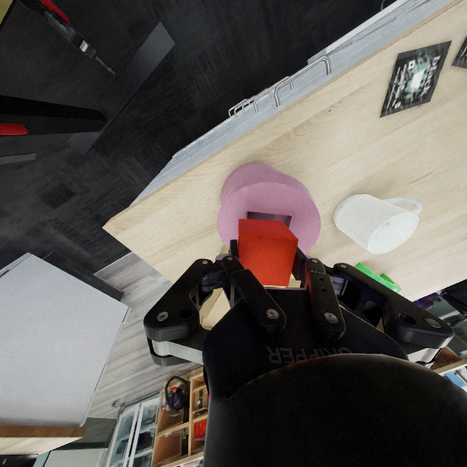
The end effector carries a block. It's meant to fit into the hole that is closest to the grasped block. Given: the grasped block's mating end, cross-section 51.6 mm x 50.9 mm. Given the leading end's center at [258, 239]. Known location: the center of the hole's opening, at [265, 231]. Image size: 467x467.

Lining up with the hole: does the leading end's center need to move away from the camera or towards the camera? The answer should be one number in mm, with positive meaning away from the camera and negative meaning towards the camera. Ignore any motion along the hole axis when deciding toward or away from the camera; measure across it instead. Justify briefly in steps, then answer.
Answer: Leading end at [258, 239], hole at [265, 231]
Gap along the axis ≈ 14.7 mm
Pushed straight in, it lands at [259, 232]
Its miss has a component of 1.5 px away from the camera
Scale that way ≈ 0.63 px/mm
Offset = 1.5 / 0.63 = 2.4 mm
So: -2.4
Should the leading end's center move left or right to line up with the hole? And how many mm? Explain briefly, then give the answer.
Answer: Leading end at [258, 239], hole at [265, 231]
Gap along the axis ≈ 14.7 mm
Pushed straight in, it lands at [259, 232]
Its miss has a component of 6.0 px left
Scale that way ≈ 0.8 px/mm
Offset = 6.0 / 0.8 = 7.5 mm
So: Right, 7.5 mm
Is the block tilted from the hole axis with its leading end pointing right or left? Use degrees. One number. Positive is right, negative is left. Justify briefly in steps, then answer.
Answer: Leading end at [258, 239]
50 mm back along its center line: [264, 262]
If it were straight, that would be at [254, 273]
The difference has a component of 9.0 px right
At about 1.08 px/mm, that's 9.0 / 1.08 = 8.3 mm
Its rear end leans asin(8.3 / 50) = 10° that way, so its leading end points left
So: -10
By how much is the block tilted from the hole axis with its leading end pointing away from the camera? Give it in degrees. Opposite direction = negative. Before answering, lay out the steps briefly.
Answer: If it were straight, the block would be seen about 41° from end-on
It's seen about 25° from end-on
Its rear end leans 41 - 25 = 16° towards the camera, so its leading end points away from the camera
So: 16
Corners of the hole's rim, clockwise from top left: [245, 210], [292, 215], [282, 249], [243, 244]
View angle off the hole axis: 37°
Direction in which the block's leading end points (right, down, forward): [0.03, -0.37, 0.93]
